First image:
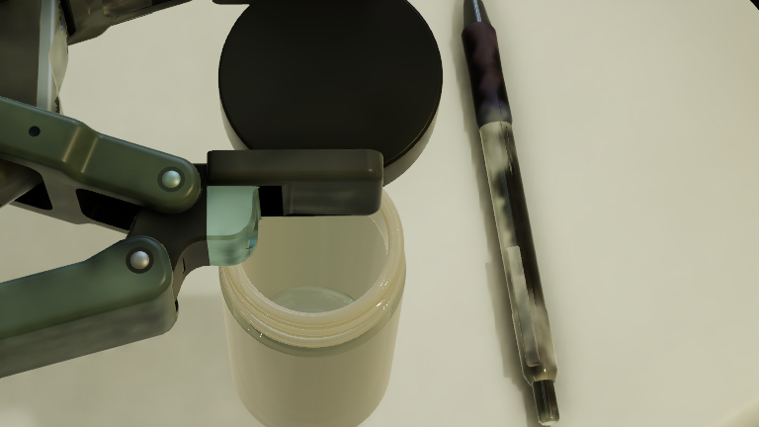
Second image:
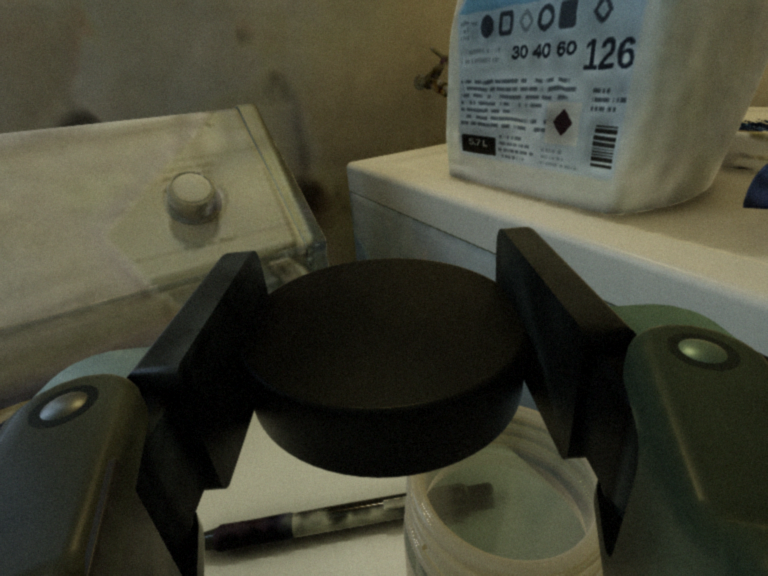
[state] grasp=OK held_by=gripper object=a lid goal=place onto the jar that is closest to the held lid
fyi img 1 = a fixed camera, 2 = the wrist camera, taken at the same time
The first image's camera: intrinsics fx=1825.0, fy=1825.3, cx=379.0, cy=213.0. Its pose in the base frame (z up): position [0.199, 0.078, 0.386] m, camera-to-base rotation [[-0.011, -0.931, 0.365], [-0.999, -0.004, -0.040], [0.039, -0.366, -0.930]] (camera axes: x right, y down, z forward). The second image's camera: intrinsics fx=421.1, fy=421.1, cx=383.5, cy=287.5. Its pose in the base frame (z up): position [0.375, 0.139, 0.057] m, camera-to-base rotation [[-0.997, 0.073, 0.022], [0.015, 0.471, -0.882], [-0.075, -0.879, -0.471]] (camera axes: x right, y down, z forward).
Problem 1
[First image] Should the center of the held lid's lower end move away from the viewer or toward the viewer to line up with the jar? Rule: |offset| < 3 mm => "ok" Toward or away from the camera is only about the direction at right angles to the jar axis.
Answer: Toward

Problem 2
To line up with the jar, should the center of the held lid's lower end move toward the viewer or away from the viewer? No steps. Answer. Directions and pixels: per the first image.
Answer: Toward

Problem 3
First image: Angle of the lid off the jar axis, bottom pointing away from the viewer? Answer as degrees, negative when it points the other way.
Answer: 1
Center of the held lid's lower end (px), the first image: [329, 97]
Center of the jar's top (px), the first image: [312, 238]
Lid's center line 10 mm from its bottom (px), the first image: [330, 78]
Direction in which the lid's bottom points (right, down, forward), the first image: [-0.04, 0.35, 0.93]
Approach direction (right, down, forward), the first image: [-0.04, 0.37, 0.93]
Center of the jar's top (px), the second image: [506, 470]
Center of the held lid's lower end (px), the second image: [385, 368]
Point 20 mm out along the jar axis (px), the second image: [512, 402]
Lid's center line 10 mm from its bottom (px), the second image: [382, 326]
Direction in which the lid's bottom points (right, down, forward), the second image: [0.06, 0.88, 0.47]
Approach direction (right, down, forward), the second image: [0.07, 0.88, 0.47]
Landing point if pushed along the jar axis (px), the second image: [394, 463]
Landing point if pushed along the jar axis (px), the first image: [328, 144]

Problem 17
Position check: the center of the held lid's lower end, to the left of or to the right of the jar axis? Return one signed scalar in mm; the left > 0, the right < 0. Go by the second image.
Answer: 25

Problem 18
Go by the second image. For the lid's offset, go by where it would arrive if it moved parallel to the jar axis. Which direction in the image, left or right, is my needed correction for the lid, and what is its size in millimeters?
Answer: Right, 25 mm
